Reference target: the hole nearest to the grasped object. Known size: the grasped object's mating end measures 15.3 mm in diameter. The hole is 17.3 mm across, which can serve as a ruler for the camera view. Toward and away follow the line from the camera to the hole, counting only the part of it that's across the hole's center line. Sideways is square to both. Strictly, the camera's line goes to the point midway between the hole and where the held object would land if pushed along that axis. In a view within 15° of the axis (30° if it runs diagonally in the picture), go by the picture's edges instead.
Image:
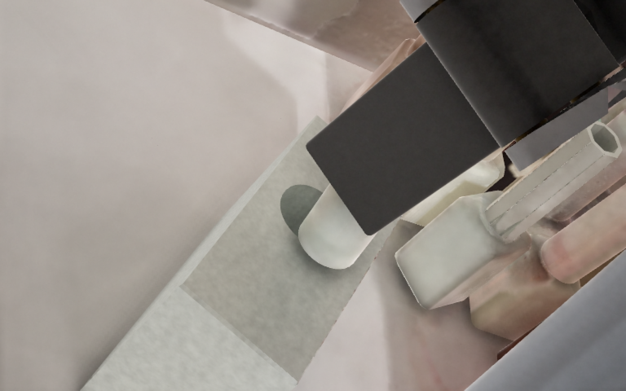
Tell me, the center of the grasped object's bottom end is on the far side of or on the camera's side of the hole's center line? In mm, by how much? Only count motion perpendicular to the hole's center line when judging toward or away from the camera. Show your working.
Leading end at (324, 247), hole at (311, 215)
Gap along the axis ≈ 1.0 mm
Pushed straight in, it lands at (322, 249)
Its miss has a component of 16.1 px towards the camera
Scale that way ≈ 2.91 px/mm
Offset = 16.1 / 2.91 = 5.5 mm
So: camera's side, 5.5 mm
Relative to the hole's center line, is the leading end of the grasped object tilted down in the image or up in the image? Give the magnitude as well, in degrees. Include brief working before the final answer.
Leading end at (324, 247)
10 mm back along its center line: (344, 220)
If it were straight, that would be at (348, 225)
The difference has a component of 5.8 px up in the image
At about 4.43 px/mm, that's 5.8 / 4.43 = 1.3 mm
Its back end leans asin(1.3 / 10) = 7° that way, so its leading end points down in the image
So: down, 7°
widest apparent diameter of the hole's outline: 73 px
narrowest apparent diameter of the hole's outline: 50 px
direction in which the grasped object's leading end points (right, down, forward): [-0.44, 0.62, 0.65]
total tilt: 8°
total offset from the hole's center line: 9.3 mm
